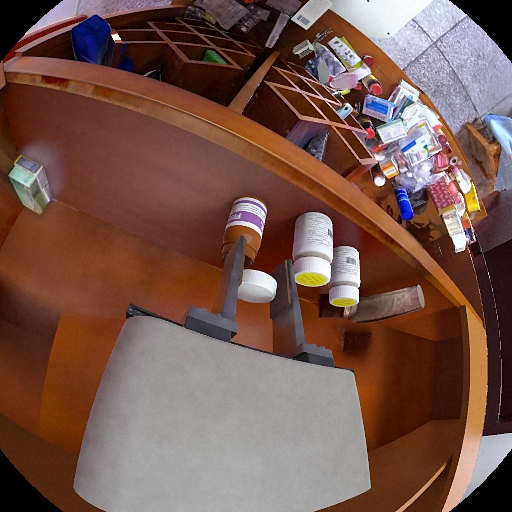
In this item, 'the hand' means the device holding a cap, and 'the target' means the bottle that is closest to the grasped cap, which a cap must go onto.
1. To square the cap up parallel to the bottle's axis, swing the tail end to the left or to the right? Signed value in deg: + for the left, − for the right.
-1

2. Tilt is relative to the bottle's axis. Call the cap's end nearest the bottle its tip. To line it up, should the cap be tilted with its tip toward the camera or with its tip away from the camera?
Tilt it 6° with its tip toward the camera.

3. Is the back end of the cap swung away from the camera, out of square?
No

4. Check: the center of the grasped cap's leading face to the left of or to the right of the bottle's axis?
right

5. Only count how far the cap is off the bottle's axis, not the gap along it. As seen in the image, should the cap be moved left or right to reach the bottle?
Left

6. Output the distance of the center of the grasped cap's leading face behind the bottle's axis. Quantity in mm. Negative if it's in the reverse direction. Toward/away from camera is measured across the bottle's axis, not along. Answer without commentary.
-19.0
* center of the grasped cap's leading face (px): (254, 281)
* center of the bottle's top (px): (236, 260)
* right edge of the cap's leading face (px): (276, 286)
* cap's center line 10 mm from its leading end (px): (251, 292)
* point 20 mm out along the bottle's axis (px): (232, 279)
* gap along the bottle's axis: 25.1 mm
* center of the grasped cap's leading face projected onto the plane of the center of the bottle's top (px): (259, 254)
